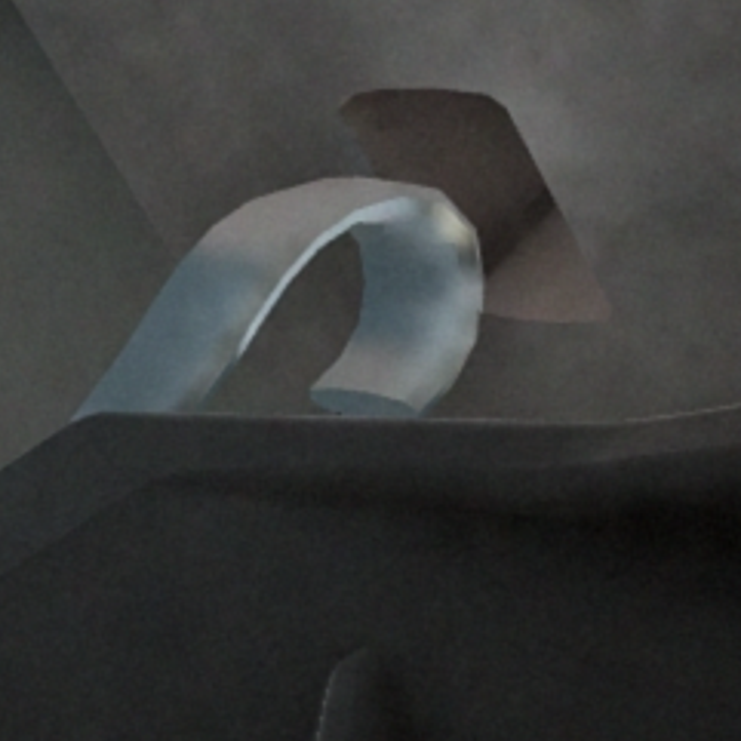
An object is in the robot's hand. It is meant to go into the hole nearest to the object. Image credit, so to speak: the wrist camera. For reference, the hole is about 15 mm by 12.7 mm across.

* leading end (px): (410, 204)
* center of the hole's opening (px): (472, 207)
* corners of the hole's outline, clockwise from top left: (327, 89), (495, 86), (622, 329), (452, 311)
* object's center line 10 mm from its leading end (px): (301, 350)
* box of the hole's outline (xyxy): [327, 86, 622, 329]
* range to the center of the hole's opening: 11.5 cm
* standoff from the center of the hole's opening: 1 mm
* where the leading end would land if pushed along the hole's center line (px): (418, 197)
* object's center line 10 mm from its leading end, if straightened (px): (289, 326)
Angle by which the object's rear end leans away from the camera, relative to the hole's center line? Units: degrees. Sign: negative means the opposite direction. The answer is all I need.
8.5
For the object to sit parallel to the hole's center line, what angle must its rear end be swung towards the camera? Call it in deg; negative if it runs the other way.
8.5
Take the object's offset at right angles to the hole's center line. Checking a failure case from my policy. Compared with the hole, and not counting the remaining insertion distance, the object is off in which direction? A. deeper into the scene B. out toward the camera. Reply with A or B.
A
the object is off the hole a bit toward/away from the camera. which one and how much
away, 3 mm
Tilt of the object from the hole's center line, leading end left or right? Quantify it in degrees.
7.5° left
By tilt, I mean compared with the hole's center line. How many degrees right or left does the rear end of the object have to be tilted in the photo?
7.5° left.
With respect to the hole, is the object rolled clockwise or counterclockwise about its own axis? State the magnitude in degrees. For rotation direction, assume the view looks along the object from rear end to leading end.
7.0° counterclockwise
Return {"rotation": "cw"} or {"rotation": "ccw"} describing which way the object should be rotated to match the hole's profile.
{"rotation": "cw"}
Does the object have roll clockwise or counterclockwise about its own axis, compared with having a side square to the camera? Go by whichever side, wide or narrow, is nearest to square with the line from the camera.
clockwise
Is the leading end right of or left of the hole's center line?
left
